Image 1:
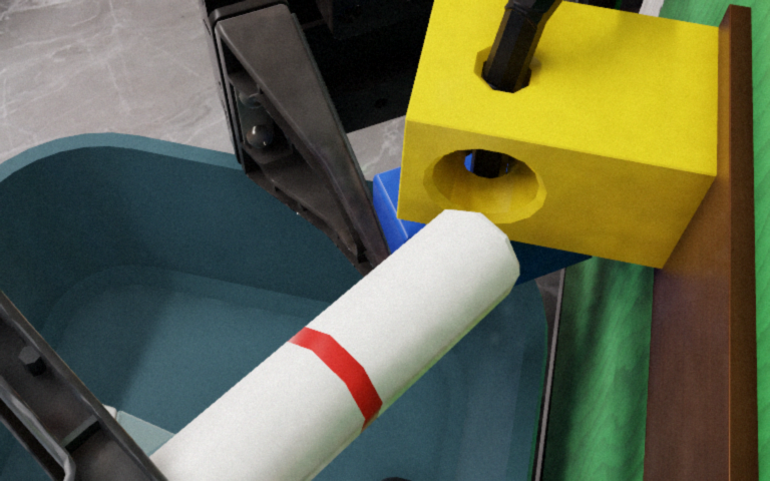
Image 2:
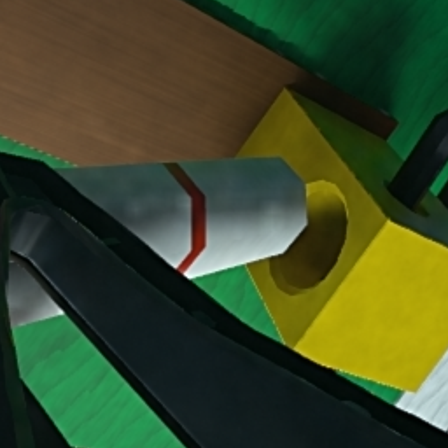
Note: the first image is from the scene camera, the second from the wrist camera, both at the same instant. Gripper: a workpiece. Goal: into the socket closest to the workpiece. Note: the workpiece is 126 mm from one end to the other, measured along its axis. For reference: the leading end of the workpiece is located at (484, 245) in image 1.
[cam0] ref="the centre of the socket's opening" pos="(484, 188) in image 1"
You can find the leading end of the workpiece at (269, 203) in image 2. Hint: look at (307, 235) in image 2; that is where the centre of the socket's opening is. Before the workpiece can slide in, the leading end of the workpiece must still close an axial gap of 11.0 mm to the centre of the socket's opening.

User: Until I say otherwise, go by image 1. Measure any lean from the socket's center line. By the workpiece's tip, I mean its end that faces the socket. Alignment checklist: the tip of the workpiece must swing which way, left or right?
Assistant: left

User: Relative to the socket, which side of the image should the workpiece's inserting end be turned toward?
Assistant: Left
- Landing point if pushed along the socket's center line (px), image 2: (310, 220)

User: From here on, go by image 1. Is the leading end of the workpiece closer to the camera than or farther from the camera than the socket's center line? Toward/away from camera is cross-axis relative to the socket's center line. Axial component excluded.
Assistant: Farther

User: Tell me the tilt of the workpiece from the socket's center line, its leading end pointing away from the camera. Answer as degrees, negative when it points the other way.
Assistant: 4.4

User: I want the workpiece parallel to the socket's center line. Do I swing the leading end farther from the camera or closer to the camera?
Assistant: Closer
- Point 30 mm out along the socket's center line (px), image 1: (458, 327)
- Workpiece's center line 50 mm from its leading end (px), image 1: (283, 424)
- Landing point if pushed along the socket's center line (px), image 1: (492, 197)
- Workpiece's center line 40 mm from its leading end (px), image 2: (145, 223)
